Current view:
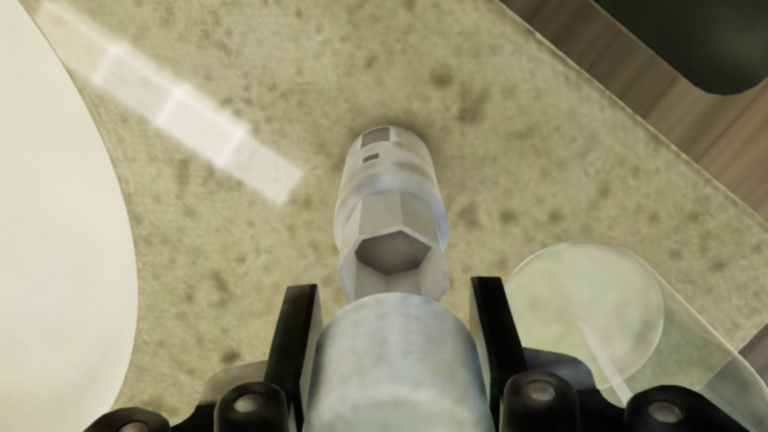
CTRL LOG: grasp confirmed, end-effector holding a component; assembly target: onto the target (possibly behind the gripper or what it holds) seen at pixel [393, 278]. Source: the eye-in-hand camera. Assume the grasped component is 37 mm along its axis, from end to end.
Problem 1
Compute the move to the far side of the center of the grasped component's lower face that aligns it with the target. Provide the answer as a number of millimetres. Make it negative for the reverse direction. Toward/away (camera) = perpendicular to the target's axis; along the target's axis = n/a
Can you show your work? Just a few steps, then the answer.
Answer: Leading end at (395, 360), target at (393, 278)
Gap along the axis ≈ 35.0 mm
Pushed straight on, it lands at (393, 291)
Its miss has a component of 13.7 px to the far side
Scale that way ≈ 3.47 px/mm
Offset = 13.7 / 3.47 = 3.9 mm
Answer: -3.9
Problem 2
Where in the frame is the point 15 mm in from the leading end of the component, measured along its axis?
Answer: (395, 401)
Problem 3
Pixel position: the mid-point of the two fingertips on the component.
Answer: (394, 315)
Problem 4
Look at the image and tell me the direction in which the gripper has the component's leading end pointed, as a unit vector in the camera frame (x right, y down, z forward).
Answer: [0.02, -0.34, 0.94]
